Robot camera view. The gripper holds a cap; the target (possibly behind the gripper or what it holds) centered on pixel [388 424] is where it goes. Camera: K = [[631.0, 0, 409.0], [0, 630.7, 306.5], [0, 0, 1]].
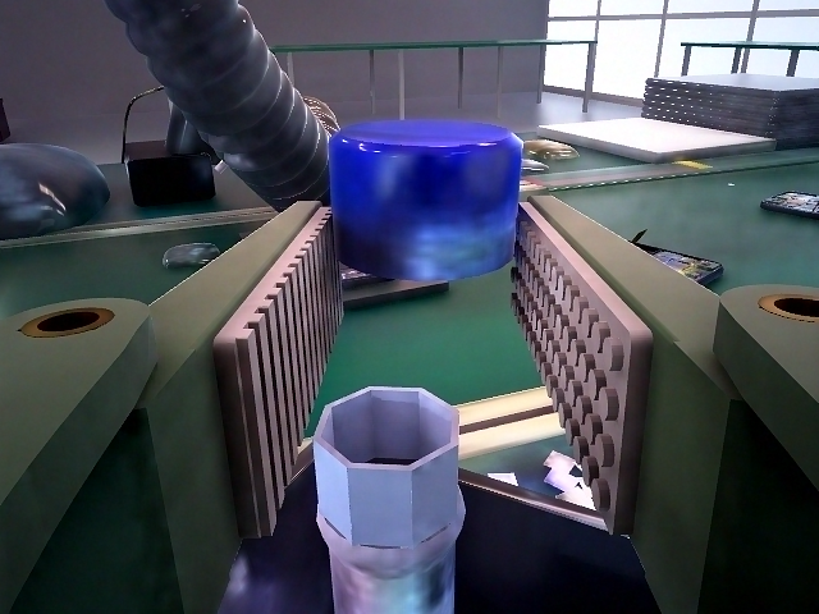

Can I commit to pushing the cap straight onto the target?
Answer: No. Shift the cap 7.3 mm left and 13.1 mm closer to the camera. Then guide it straight on.
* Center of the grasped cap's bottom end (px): (423, 247)
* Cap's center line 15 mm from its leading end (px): (424, 168)
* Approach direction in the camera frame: [0.01, 0.91, 0.41]
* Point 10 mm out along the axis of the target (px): (386, 378)
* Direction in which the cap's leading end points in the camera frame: [0.00, 0.91, 0.41]
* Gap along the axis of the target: 30.8 mm
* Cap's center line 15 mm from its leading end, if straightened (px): (423, 168)
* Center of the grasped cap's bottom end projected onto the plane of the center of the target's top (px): (424, 387)
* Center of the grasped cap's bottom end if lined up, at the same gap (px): (383, 273)
